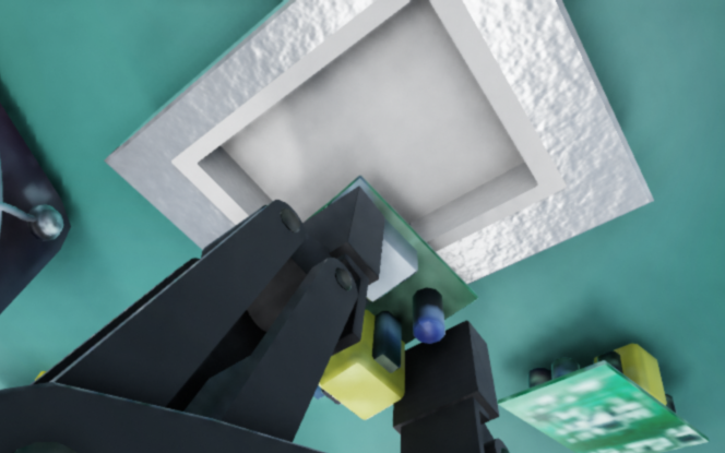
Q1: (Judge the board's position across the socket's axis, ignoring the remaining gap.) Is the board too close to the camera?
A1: No.
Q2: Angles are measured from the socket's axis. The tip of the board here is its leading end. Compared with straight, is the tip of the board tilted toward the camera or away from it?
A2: The tip is tilted 6° away from the camera.
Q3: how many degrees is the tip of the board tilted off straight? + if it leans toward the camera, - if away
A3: -6°
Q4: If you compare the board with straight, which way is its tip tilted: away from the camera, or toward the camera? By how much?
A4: Away from the camera, 6 degrees
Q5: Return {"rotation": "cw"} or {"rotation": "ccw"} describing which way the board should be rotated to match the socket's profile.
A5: {"rotation": "cw"}
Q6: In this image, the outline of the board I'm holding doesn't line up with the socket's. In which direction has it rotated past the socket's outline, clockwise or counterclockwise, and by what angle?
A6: Counterclockwise, 7°.
